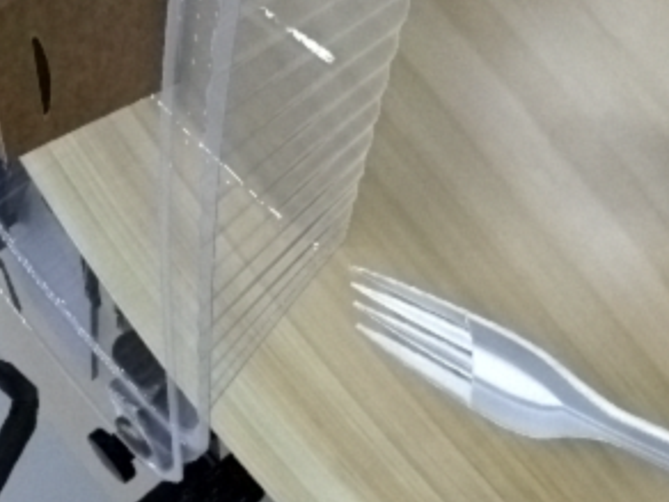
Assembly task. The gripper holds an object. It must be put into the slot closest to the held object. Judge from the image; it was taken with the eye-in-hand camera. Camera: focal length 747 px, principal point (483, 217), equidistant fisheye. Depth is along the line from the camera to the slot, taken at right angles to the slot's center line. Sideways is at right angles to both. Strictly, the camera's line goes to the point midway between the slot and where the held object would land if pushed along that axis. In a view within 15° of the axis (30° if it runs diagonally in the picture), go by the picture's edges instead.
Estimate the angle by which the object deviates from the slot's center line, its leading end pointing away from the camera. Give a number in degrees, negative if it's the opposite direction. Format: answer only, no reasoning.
11
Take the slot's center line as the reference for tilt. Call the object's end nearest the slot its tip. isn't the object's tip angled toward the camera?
no
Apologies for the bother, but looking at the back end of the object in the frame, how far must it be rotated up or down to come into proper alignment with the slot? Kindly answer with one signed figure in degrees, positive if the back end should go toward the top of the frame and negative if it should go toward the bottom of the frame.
-3°
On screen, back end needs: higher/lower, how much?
Lower, 3°
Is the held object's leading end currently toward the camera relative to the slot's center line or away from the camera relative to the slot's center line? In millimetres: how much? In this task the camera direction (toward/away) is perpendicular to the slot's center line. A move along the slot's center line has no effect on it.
16.4 mm away
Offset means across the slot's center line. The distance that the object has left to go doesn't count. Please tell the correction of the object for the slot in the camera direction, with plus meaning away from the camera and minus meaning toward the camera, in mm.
-16.4 mm
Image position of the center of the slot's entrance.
(43, 74)
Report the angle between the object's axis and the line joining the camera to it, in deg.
52
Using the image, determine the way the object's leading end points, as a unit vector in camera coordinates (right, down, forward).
[-0.79, -0.31, 0.52]
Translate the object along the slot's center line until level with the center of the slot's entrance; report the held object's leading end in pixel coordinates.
(71, 105)
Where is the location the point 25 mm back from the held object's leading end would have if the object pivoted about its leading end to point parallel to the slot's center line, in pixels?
(438, 347)
